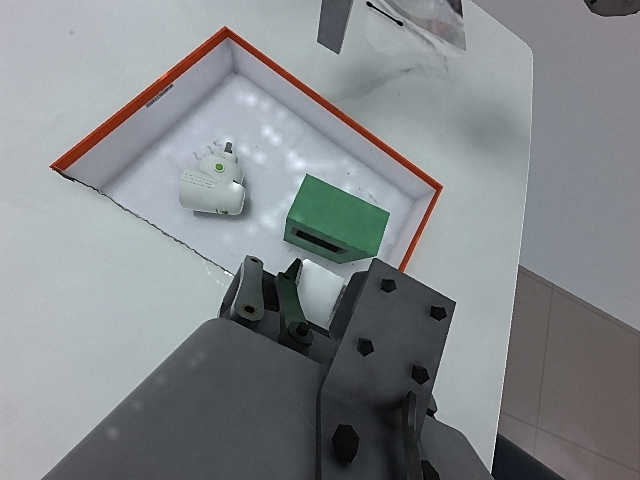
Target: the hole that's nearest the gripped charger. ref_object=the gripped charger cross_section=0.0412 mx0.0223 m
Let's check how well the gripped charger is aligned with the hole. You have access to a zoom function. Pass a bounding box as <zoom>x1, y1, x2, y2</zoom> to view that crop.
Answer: <zoom>240, 190, 390, 340</zoom>
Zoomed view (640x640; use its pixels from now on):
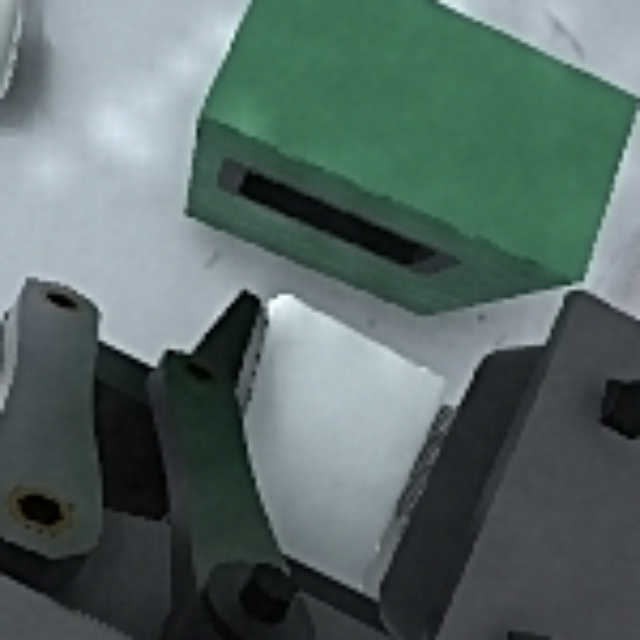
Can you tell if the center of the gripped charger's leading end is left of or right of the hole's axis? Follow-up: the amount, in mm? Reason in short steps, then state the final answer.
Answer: Leading end at (357,340), hole at (333,221)
Gap along the axis ≈ 19.8 mm
Pushed straight in, it lands at (388,258)
Its miss has a component of 64.7 px right
Scale that way ≈ 4.57 px/mm
Offset = 64.7 / 4.57 = 14.2 mm
Answer: Right, 14.2 mm
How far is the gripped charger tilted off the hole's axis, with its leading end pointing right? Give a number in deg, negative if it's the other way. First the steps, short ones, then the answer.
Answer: Leading end at (357,340)
30 mm back along its center line: (295,467)
If it were straight, that would be at (307,472)
The difference has a component of 12.9 px left
At about 4.75 px/mm, that's 12.9 / 4.75 = 2.7 mm
Its tail end leans asin(2.7 / 30) = 5° that way, so its leading end points right
Answer: 5
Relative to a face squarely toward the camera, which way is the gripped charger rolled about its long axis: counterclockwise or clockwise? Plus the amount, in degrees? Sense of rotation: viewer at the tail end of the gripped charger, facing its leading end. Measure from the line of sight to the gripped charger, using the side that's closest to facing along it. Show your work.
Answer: Across its leading end, its midline runs from (275,295) to (437,383)
Square to the camera, that would run from (274,298) to (442,382)
So it's rolled about 12° clockwise
Answer: Clockwise, 12 degrees
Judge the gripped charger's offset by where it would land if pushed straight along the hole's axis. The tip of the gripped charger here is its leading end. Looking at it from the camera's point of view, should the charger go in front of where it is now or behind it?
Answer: front
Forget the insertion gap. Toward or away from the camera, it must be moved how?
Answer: Toward the camera
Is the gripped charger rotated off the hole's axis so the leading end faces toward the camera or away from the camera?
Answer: Away
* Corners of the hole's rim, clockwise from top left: (246,169), (439,253), (407,267), (236,193)
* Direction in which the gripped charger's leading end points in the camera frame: [0.44, -0.85, 0.29]
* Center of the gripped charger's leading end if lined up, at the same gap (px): (298,308)
